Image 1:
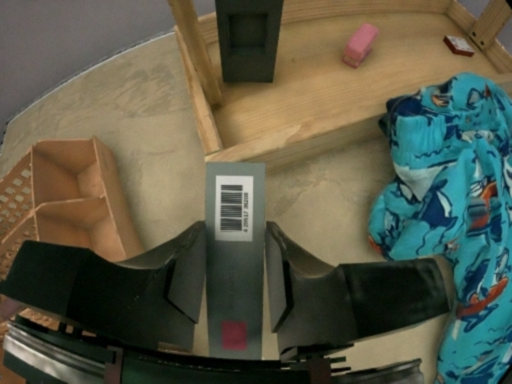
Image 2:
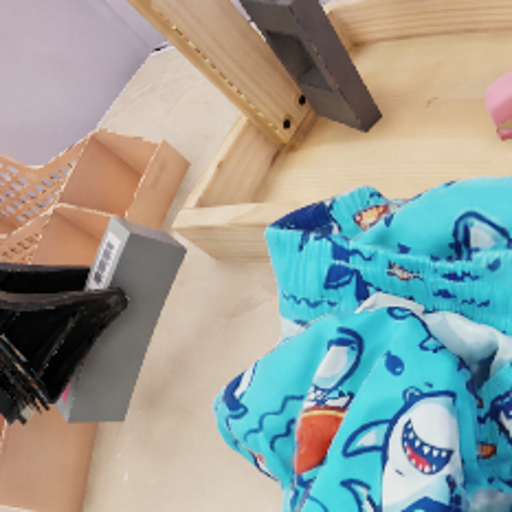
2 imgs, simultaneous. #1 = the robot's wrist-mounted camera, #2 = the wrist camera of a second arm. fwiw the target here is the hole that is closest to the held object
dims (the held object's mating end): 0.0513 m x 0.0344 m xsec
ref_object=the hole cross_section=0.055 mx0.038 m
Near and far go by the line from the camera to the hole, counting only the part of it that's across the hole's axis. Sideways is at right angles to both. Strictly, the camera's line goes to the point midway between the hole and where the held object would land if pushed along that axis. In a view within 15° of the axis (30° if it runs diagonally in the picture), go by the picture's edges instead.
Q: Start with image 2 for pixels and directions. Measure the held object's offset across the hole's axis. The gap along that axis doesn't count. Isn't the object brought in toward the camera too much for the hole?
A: No

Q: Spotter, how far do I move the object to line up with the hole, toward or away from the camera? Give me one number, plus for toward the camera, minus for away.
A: +5.1 mm

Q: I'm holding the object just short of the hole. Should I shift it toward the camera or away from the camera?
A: I should shift it toward the camera.

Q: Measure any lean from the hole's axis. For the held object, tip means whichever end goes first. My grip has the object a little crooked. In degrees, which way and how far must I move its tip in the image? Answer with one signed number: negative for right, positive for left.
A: -10.6°

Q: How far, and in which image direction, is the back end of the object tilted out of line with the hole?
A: 10.6° to the right

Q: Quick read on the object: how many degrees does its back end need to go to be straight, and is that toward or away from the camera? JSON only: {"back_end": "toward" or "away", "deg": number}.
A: {"back_end": "toward", "deg": 8.7}
